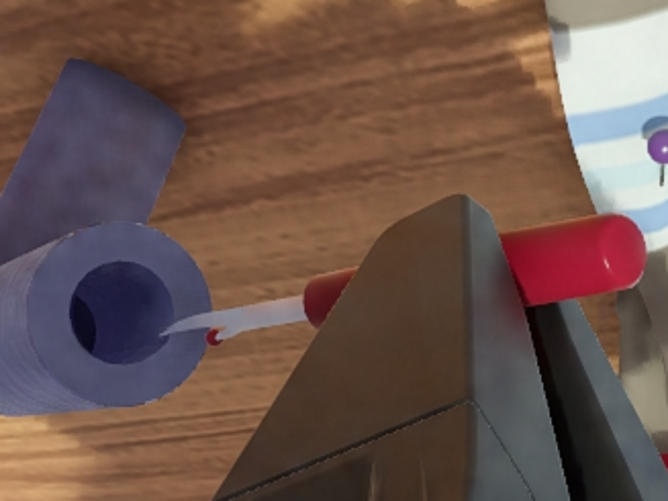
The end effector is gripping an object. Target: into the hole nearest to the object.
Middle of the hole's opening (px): (123, 313)
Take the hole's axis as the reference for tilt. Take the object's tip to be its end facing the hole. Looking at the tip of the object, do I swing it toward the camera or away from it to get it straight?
Away
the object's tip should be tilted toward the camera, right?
no
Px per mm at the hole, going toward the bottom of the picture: 8.9
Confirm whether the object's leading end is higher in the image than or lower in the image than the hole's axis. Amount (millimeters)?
Lower, 3.1 mm
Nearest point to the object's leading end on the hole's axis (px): (125, 312)
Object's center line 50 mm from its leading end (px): (475, 274)
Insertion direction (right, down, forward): [-0.52, 0.09, 0.85]
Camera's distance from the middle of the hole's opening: 18.7 cm
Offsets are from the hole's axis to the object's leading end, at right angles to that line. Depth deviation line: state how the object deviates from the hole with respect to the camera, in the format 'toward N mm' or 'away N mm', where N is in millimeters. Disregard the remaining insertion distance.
away 3.1 mm
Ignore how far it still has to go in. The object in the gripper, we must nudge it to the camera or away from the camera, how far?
To the camera, 3.1 mm.
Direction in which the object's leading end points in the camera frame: [-0.75, 0.12, 0.65]
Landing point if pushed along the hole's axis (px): (156, 333)
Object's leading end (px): (158, 332)
